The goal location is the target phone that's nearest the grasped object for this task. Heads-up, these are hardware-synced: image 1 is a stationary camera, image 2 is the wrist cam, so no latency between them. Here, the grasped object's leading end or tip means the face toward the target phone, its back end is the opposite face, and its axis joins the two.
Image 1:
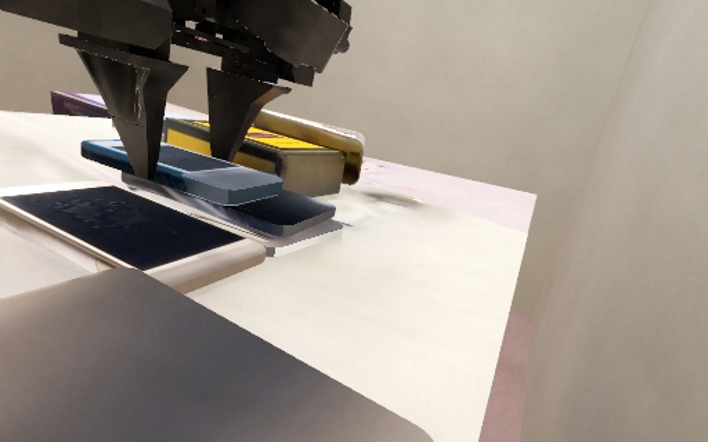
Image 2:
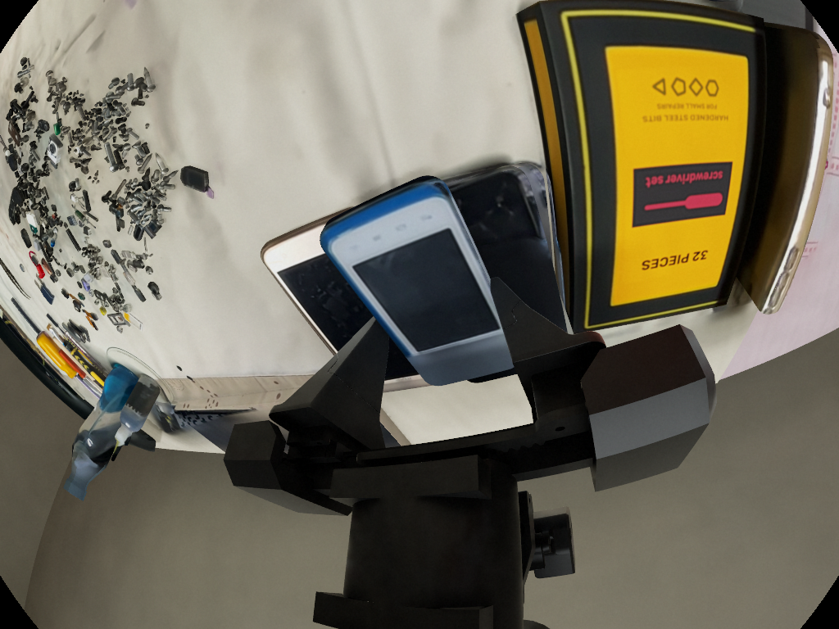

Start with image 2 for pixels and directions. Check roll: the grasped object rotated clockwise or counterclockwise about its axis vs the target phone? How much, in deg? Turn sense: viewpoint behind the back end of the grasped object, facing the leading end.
1° counterclockwise
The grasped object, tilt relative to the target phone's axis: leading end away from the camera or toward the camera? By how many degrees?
0°
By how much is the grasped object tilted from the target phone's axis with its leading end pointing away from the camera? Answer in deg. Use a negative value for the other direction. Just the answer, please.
0
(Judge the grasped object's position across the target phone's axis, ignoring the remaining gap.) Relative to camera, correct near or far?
Far
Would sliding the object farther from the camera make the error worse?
No
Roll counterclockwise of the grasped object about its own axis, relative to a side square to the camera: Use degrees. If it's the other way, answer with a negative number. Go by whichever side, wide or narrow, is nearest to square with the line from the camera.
26
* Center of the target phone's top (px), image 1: (232, 187)
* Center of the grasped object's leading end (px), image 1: (183, 175)
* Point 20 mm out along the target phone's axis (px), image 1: (235, 160)
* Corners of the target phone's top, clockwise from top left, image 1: (114, 168), (196, 162), (340, 205), (285, 226)
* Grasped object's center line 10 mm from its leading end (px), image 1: (184, 161)
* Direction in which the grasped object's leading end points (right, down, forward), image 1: [-0.20, 0.94, 0.28]
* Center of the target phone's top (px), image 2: (492, 304)
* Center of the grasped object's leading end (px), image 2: (434, 297)
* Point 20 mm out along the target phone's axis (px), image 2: (495, 330)
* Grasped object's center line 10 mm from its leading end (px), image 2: (433, 310)
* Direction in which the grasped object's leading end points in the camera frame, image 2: [0.06, -0.69, 0.72]
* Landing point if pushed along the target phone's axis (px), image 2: (435, 289)
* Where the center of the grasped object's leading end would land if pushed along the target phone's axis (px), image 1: (182, 184)
